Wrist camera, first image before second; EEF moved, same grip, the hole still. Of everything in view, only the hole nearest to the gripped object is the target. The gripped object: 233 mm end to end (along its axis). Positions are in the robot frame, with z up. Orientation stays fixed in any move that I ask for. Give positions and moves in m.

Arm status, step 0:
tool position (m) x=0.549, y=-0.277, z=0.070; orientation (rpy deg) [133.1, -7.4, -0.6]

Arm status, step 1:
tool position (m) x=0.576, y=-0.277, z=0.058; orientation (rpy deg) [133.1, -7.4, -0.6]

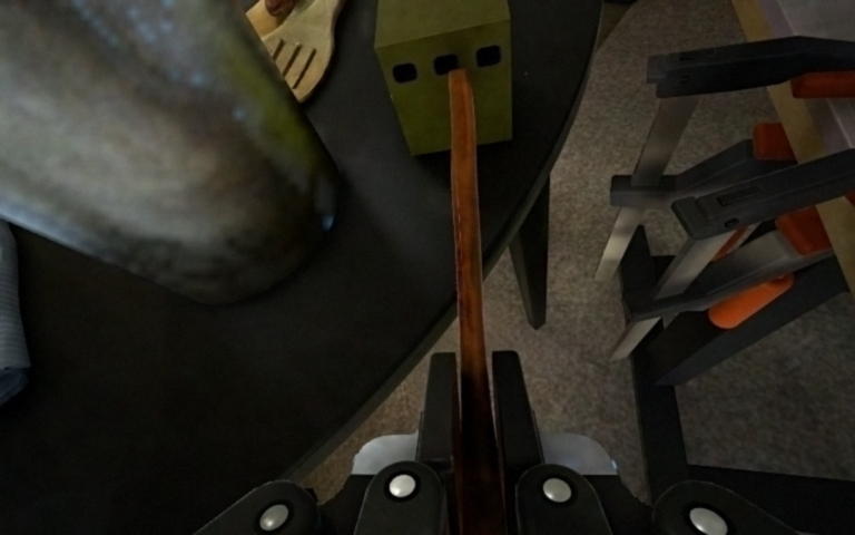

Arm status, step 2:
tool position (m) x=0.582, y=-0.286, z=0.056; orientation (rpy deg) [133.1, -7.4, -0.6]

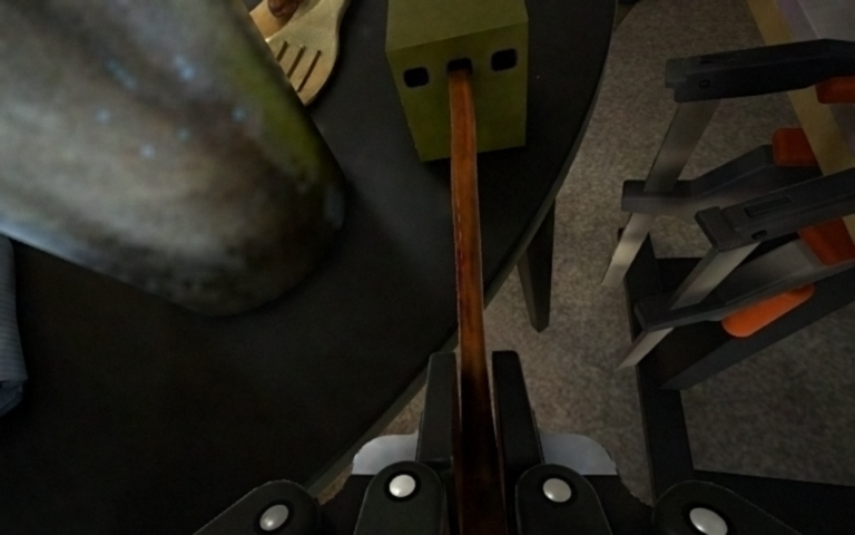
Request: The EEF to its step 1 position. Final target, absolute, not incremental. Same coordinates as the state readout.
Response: x=0.576, y=-0.277, z=0.058
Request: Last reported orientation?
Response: [133.1, -7.4, -0.6]
